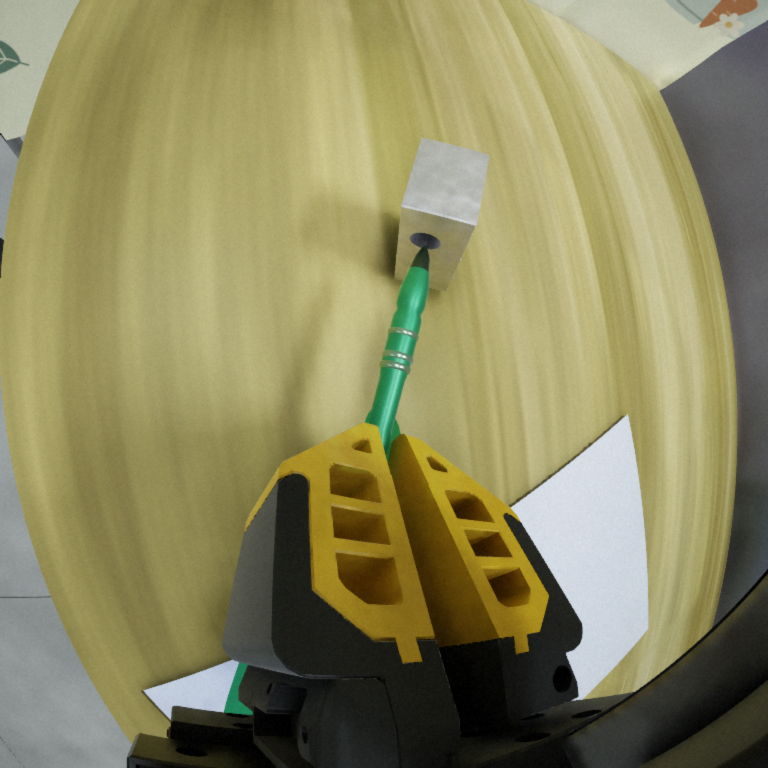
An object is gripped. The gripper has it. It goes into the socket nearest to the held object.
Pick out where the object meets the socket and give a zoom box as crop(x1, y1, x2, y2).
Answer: crop(330, 180, 470, 320)
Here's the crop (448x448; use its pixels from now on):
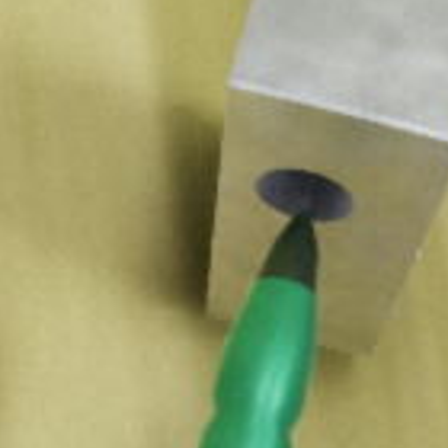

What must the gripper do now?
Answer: Move the object 0.38 cm away from the camera. Then slide it straight in.

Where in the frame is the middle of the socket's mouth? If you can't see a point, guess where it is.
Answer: (304, 196)

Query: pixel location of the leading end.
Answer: (303, 215)

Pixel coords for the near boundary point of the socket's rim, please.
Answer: (310, 171)

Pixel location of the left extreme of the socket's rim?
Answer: (254, 183)

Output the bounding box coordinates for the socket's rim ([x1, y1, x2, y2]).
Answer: [254, 169, 354, 222]

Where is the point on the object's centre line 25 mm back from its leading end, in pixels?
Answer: (246, 445)

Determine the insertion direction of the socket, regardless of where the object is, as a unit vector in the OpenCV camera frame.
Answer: [0.25, -0.96, 0.13]

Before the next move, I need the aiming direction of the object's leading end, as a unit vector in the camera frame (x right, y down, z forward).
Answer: [0.24, -0.96, 0.14]

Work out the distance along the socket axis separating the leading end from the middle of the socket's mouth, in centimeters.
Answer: 0.43 cm

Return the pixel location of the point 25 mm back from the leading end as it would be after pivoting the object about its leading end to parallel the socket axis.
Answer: (245, 446)

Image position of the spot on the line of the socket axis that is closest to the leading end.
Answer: (295, 231)

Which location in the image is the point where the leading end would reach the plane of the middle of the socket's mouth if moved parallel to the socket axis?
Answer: (312, 179)

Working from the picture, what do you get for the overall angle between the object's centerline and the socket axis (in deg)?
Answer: 0°
